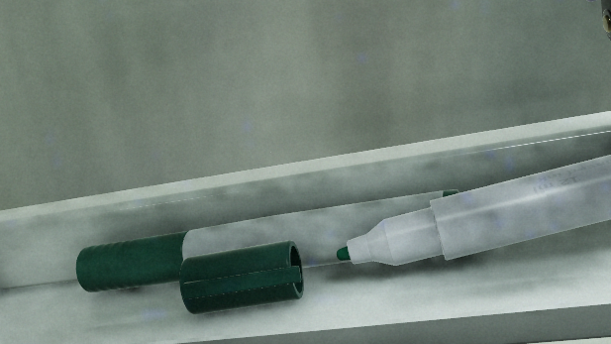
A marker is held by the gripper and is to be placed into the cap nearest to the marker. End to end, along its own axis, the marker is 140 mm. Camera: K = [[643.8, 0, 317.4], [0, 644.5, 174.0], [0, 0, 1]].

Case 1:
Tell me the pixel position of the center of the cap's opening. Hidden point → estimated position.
[296, 269]
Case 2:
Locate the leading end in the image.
[336, 255]
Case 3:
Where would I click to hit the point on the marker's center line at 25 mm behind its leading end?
[420, 234]
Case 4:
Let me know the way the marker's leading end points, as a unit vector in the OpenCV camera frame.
[-0.95, 0.26, 0.15]
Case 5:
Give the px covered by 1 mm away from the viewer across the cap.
0.7
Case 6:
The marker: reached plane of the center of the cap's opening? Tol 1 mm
no
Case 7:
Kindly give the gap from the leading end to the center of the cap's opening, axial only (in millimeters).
12.2
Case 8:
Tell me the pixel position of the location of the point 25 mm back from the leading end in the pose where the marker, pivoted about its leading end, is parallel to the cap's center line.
[421, 242]
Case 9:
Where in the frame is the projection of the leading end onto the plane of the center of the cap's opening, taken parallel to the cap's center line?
[296, 262]
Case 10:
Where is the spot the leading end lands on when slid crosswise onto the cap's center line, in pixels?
[337, 262]
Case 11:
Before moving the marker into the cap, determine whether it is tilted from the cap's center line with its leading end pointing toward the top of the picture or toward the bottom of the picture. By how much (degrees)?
5° down
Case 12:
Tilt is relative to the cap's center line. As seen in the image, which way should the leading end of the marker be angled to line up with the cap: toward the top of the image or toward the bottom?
top
